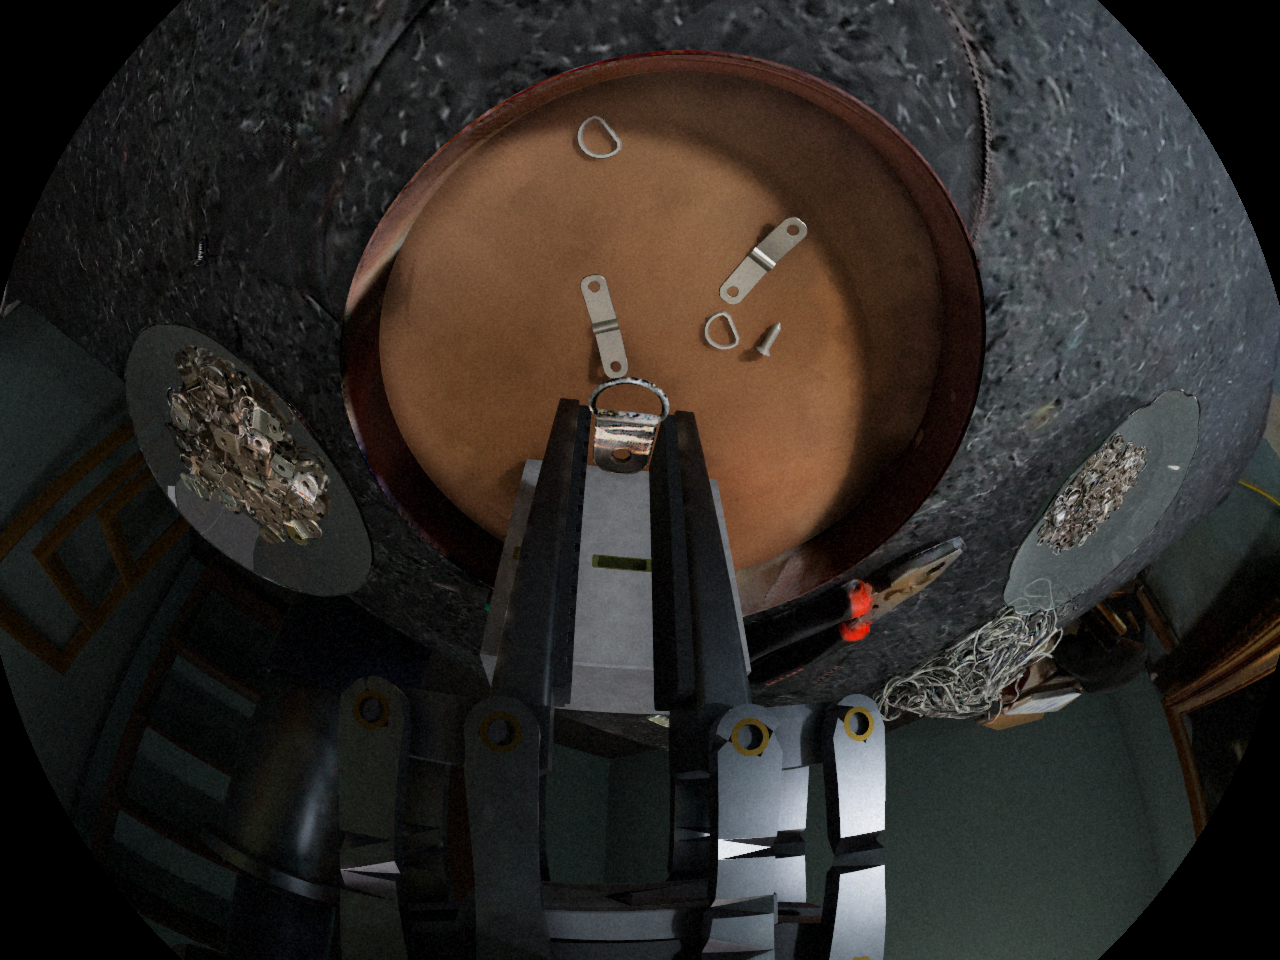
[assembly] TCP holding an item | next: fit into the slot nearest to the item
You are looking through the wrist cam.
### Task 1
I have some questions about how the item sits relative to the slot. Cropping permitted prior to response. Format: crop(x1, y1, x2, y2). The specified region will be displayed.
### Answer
crop(380, 290, 740, 650)
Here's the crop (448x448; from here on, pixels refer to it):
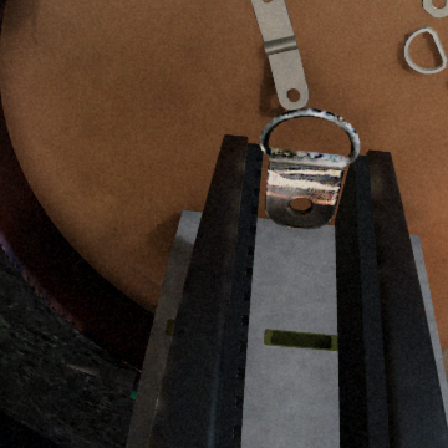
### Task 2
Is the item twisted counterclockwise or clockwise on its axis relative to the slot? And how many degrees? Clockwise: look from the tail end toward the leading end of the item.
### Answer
1 degree clockwise
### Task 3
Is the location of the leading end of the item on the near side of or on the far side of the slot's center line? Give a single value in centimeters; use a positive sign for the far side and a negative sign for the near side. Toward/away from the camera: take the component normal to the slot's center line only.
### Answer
-0.39
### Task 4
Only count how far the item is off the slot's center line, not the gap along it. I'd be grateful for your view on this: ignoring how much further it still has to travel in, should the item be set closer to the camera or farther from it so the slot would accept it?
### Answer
farther
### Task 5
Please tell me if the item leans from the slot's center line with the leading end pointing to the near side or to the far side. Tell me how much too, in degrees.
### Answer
7 degrees to the far side
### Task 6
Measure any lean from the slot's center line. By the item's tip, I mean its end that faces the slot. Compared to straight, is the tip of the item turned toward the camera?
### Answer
No
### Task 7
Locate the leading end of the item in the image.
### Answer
(296, 227)
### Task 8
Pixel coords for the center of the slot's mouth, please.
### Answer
(301, 340)
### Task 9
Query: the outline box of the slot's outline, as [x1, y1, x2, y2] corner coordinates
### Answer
[270, 330, 331, 349]
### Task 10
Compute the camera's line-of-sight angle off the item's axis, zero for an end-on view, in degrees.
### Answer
42
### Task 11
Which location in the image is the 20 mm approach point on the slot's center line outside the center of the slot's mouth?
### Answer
(311, 289)
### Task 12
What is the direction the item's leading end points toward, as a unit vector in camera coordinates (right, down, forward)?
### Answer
[-0.14, 0.66, 0.74]
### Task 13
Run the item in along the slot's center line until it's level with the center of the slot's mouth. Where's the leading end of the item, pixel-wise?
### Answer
(279, 348)
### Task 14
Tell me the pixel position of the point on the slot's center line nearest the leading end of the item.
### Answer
(324, 220)
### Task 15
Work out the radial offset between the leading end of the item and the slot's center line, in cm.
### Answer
0.67
